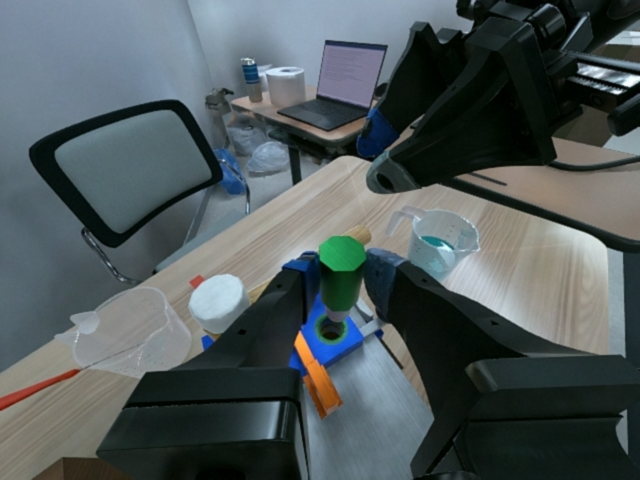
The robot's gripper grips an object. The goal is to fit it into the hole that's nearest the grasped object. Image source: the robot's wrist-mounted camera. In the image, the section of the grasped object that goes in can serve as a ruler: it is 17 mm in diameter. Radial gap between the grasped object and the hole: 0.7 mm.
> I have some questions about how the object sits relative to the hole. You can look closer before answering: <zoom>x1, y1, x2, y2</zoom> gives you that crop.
<zoom>270, 270, 400, 400</zoom>
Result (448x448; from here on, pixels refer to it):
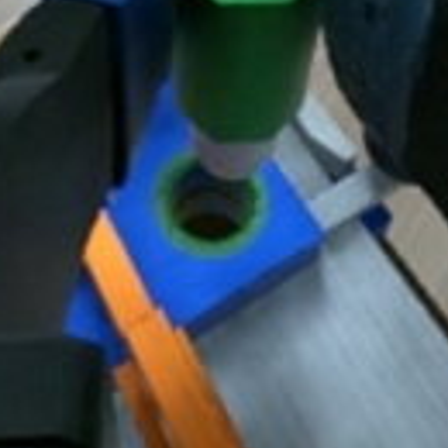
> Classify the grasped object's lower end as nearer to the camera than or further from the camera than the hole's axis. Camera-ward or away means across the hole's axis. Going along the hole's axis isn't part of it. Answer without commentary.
nearer
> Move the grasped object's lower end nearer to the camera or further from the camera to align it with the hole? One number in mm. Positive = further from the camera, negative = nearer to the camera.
3
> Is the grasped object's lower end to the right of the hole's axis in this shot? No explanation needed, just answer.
yes
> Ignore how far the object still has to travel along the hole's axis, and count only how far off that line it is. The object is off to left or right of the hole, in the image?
Right
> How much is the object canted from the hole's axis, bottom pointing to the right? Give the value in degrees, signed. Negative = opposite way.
-1
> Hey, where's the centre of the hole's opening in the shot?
[210, 198]
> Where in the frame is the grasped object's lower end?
[232, 144]
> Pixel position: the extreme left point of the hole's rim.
[167, 196]
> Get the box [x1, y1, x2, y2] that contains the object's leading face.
[194, 110, 271, 182]
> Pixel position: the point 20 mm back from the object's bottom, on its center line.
[236, 94]
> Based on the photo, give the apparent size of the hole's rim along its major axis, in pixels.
87
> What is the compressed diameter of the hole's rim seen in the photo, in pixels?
83
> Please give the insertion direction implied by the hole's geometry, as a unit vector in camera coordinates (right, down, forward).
[0.03, 0.69, 0.72]
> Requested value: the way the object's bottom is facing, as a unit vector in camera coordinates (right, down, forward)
[0.02, 0.68, 0.73]
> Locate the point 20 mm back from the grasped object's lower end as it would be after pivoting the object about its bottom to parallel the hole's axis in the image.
[235, 92]
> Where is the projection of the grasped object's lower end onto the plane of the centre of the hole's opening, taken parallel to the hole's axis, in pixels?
[229, 213]
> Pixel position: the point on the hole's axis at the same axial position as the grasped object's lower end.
[210, 129]
